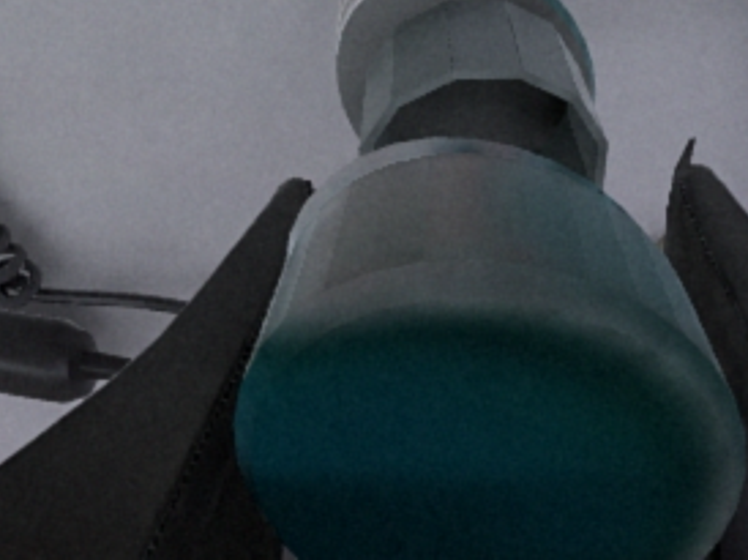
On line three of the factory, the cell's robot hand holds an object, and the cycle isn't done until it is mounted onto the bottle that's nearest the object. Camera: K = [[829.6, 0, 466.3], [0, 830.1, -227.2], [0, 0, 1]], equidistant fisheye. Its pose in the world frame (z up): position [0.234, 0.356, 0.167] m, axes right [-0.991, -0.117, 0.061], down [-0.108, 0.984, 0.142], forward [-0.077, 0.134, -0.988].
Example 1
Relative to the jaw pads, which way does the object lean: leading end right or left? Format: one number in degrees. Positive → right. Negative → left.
2

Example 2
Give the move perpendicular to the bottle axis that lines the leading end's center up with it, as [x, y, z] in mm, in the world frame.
[-2.6, 0.4, 0.0]

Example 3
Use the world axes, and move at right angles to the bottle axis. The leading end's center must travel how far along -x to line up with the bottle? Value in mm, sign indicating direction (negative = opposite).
2.6

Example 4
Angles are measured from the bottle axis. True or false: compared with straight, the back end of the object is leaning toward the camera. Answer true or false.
true

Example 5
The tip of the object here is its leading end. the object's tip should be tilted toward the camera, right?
yes

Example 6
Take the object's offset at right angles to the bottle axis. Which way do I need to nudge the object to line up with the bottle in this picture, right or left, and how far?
Right, 2.4 mm

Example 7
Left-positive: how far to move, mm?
-2.4 mm

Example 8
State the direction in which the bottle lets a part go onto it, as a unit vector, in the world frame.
[0.00, 0.00, -1.00]

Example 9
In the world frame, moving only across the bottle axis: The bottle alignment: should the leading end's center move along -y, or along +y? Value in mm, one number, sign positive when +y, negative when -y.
0.4

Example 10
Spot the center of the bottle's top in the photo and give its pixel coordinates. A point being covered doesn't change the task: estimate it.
[484, 174]

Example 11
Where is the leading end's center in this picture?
[481, 336]

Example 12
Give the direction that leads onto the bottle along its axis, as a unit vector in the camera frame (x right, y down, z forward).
[-0.06, -0.14, 0.99]

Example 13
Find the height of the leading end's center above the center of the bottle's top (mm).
28.1

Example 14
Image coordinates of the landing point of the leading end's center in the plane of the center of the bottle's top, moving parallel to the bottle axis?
[463, 171]
